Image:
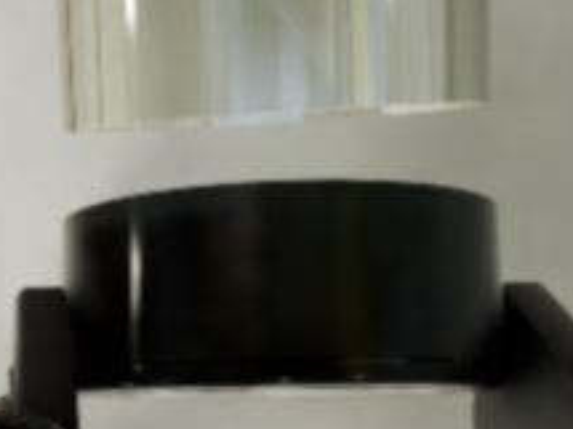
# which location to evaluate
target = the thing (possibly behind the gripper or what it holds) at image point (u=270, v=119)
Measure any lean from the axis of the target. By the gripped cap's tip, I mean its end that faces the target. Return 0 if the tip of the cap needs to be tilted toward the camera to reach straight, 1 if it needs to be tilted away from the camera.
0

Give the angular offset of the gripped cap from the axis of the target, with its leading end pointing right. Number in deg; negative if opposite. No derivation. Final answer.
0.6

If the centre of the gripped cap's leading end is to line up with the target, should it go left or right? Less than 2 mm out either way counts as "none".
none

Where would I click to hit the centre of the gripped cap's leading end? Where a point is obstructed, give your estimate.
x=272, y=220

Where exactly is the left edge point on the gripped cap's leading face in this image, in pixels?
x=62, y=228

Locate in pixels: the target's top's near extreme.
x=270, y=113

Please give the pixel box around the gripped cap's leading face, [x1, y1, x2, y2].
[59, 178, 498, 250]

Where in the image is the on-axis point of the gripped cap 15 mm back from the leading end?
x=275, y=337

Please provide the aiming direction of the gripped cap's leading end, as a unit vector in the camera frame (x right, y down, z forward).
[-0.01, -1.00, 0.08]

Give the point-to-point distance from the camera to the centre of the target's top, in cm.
16.5 cm

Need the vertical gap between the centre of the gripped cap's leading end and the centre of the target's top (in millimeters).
12.6 mm

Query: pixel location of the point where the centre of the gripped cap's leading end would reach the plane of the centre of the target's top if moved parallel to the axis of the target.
x=268, y=120

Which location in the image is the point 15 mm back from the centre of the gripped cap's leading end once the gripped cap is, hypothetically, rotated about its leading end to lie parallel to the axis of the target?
x=276, y=336

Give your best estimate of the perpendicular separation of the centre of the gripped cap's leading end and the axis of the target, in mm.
5.1 mm
